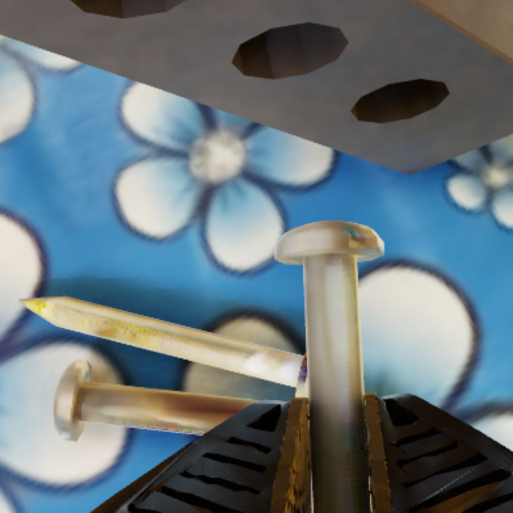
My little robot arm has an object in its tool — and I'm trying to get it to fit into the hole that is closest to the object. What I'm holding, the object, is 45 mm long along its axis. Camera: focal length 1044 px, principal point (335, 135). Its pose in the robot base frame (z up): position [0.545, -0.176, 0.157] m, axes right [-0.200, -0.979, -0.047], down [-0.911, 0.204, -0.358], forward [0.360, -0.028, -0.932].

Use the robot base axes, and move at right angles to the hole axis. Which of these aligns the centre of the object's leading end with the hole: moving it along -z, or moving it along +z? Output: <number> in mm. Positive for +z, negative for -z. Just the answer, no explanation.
2.0

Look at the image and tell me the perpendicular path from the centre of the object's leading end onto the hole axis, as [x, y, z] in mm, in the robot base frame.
[0.0, 0.1, 2.0]

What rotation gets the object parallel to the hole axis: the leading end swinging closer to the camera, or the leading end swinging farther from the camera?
Farther

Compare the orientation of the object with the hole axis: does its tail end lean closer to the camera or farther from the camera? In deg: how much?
Farther, 5.1°

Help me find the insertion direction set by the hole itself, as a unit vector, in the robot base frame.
[1.00, 0.00, 0.00]

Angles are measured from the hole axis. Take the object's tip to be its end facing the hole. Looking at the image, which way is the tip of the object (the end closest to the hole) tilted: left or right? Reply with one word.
right

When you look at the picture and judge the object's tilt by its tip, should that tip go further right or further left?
The tip should go further left.

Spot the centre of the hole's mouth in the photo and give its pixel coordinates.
(290, 52)

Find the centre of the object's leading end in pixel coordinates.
(328, 225)

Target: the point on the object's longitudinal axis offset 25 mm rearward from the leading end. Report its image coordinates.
(340, 471)

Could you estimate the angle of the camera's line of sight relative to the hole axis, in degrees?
63.9°

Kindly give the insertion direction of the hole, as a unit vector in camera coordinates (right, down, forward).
[-0.20, -0.91, 0.36]

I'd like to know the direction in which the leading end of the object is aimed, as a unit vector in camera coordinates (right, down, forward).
[-0.05, -0.96, 0.28]

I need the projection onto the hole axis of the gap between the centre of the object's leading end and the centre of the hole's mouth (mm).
19.9 mm

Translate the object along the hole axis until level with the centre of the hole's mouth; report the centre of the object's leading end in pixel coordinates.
(293, 59)

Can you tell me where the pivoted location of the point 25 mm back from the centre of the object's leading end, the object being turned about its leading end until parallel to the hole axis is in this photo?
(378, 466)
